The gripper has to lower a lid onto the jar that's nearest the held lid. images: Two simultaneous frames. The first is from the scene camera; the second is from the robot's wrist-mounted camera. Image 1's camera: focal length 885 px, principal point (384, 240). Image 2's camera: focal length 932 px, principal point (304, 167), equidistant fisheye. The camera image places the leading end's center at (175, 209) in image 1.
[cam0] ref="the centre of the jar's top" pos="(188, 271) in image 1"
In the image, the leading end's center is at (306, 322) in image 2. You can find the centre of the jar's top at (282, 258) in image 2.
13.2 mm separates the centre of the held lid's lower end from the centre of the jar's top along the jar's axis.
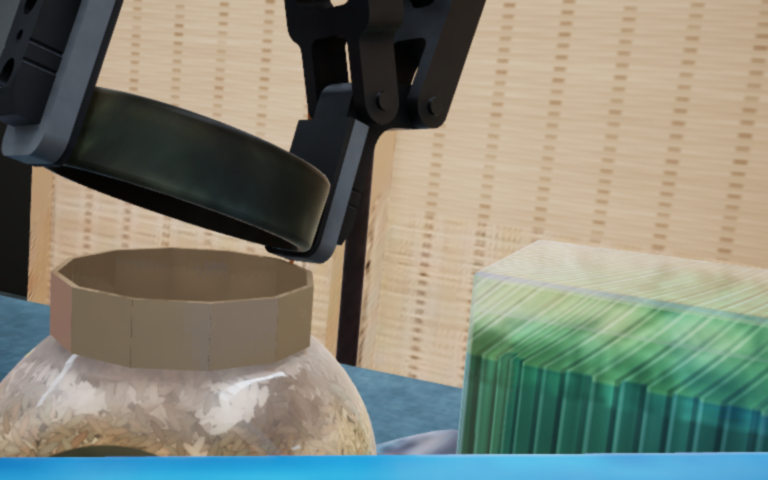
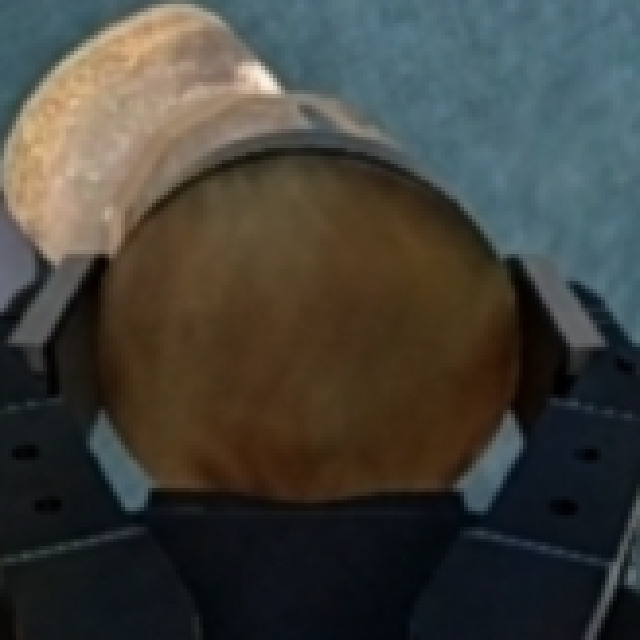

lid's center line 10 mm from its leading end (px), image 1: (189, 169)
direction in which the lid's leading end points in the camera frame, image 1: [-0.30, 0.95, -0.12]
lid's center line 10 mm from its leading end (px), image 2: (306, 345)
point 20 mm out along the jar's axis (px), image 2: (322, 287)
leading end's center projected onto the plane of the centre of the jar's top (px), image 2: (281, 300)
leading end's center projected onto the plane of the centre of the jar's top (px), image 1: (173, 264)
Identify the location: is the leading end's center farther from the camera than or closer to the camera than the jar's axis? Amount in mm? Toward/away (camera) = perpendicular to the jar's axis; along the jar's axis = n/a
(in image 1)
7 mm farther
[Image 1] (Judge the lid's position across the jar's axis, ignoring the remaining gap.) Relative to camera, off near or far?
Far
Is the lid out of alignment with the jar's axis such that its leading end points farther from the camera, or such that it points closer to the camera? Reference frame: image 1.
closer
